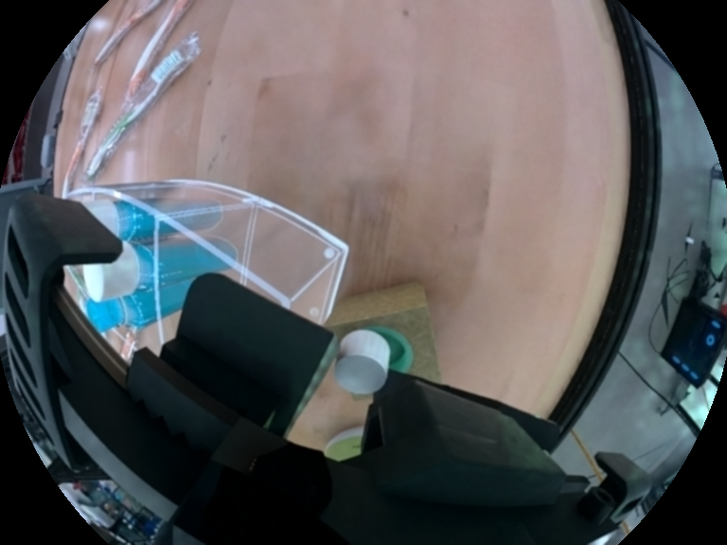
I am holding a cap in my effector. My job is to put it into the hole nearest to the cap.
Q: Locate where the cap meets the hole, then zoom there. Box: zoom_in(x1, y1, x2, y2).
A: zoom_in(290, 250, 450, 410)
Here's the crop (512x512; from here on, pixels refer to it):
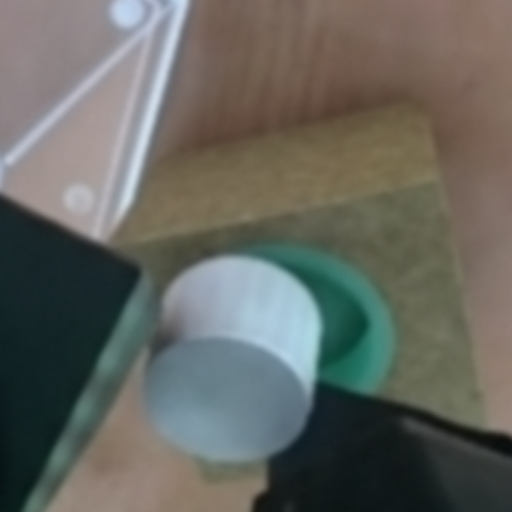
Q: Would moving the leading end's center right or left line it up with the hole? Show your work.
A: Leading end at (240, 323), hole at (280, 342)
Gap along the axis ≈ 4.7 mm
Pushed straight in, it lands at (244, 306)
Its miss has a component of 42.2 px left
Scale that way ≈ 6.6 px/mm
Offset = 42.2 / 6.6 = 6.4 mm
So: Right
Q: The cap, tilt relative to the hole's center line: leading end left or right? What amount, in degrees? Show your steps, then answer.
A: Leading end at (240, 323)
10 mm back along its center line: (231, 365)
If it were straight, that would be at (230, 363)
The difference has a component of 1.8 px right
At about 7.42 px/mm, that's 1.8 / 7.42 = 0.2 mm
Its back end leans asin(0.2 / 10) = 1° that way, so its leading end points left
So: Left, 1°
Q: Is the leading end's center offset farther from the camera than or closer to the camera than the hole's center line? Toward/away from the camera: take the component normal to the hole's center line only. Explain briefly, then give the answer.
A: Leading end at (240, 323), hole at (280, 342)
Gap along the axis ≈ 4.7 mm
Pushed straight in, it lands at (244, 306)
Its miss has a component of 29.1 px closer to the camera
Scale that way ≈ 5.37 px/mm
Offset = 29.1 / 5.37 = 5.4 mm
So: Closer
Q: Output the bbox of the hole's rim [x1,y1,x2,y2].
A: [188, 263, 373, 413]
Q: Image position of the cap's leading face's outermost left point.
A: (162, 307)
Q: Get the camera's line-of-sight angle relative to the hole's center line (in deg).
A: 35°
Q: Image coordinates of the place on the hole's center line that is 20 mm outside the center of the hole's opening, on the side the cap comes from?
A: (265, 427)
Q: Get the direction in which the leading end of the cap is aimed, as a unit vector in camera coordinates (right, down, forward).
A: [0.12, -0.31, 0.94]
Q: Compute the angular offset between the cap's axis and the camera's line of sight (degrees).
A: 36°
